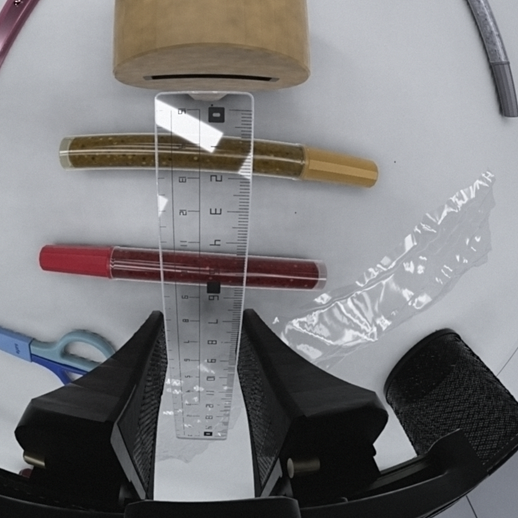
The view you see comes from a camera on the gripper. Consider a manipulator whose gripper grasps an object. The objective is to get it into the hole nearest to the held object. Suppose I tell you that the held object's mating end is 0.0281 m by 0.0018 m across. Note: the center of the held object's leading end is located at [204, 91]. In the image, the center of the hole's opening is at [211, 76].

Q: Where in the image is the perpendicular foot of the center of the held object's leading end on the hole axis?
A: [211, 86]
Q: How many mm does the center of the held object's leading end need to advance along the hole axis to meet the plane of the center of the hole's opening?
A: 2.9 mm
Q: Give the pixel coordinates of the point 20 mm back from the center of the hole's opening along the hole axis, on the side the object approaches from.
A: [211, 149]
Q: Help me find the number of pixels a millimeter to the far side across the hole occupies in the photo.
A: 0.9
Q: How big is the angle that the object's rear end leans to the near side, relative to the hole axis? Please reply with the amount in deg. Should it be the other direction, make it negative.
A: -1
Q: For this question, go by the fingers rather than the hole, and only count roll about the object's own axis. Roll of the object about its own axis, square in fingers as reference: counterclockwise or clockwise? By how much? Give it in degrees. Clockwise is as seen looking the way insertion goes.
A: Counterclockwise, 3°
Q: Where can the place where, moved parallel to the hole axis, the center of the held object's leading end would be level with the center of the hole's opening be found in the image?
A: [203, 81]
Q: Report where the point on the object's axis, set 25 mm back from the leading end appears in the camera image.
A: [203, 175]
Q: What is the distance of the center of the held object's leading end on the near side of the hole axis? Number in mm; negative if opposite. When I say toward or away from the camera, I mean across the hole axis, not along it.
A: -7.1
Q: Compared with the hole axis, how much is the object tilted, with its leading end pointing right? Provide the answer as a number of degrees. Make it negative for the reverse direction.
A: 0
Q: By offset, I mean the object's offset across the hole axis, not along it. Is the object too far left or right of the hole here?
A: left
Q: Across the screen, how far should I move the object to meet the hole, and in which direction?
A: 2.1 mm to the right
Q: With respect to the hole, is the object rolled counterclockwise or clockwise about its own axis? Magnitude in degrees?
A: Counterclockwise, 3°
